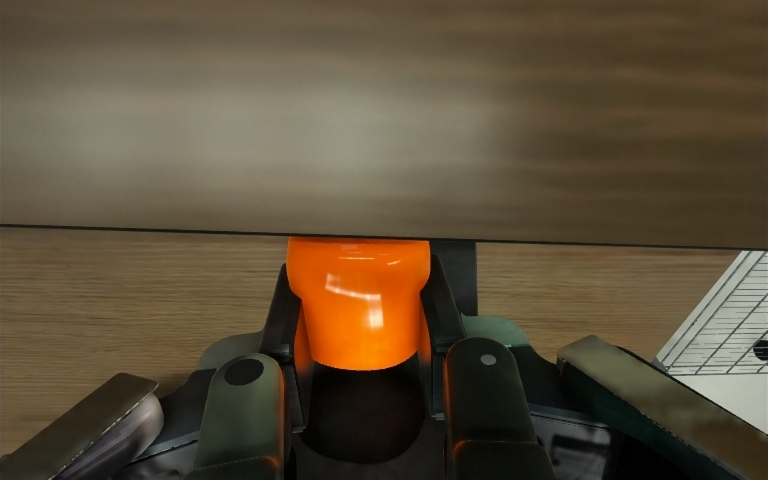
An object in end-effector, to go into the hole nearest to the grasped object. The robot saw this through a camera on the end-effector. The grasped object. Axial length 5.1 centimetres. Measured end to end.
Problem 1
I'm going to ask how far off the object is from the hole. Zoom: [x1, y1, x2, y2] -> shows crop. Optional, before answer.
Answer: [220, 100, 600, 480]
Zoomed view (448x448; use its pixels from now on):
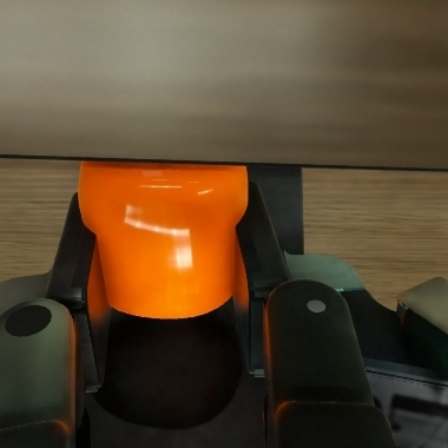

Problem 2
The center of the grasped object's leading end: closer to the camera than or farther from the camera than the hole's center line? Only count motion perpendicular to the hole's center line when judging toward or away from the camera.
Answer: Farther

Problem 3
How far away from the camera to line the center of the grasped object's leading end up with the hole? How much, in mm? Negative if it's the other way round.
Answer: -7.8

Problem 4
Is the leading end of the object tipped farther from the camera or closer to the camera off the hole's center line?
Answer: Closer

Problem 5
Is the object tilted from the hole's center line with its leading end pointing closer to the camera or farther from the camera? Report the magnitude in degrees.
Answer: Closer, 12°
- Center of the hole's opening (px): [166, 352]
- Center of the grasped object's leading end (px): [169, 271]
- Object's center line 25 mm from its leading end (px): [160, 173]
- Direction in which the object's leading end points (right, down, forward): [0.05, 0.86, 0.50]
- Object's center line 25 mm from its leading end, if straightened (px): [162, 189]
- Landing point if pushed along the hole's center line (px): [174, 322]
